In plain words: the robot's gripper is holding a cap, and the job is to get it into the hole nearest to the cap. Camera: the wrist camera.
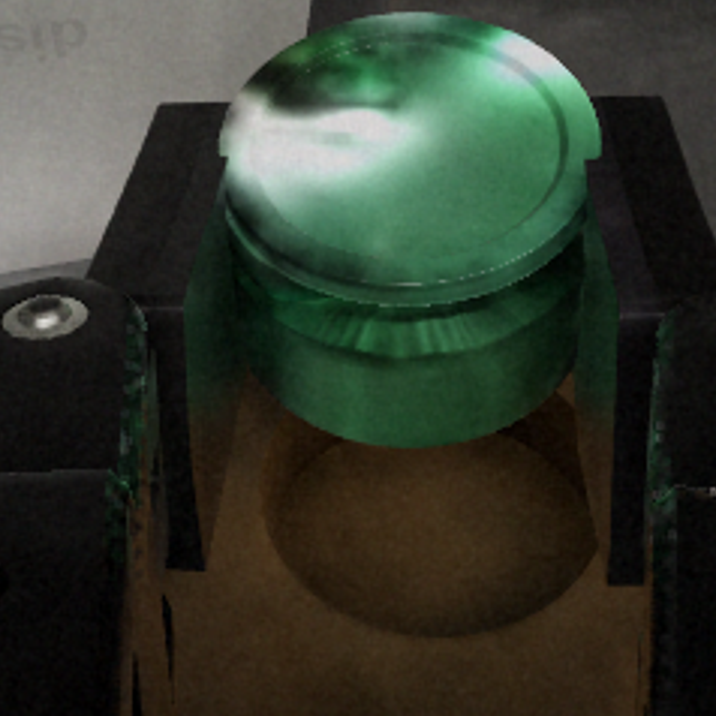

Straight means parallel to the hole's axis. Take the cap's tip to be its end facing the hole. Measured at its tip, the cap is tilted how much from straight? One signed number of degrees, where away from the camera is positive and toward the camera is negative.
+3°
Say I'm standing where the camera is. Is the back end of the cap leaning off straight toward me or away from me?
Toward
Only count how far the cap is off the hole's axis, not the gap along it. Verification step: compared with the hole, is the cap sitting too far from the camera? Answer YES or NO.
YES
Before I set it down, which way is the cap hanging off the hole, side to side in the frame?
Left
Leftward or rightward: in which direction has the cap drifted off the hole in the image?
Leftward
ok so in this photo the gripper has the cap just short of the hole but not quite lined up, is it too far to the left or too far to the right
too far to the left
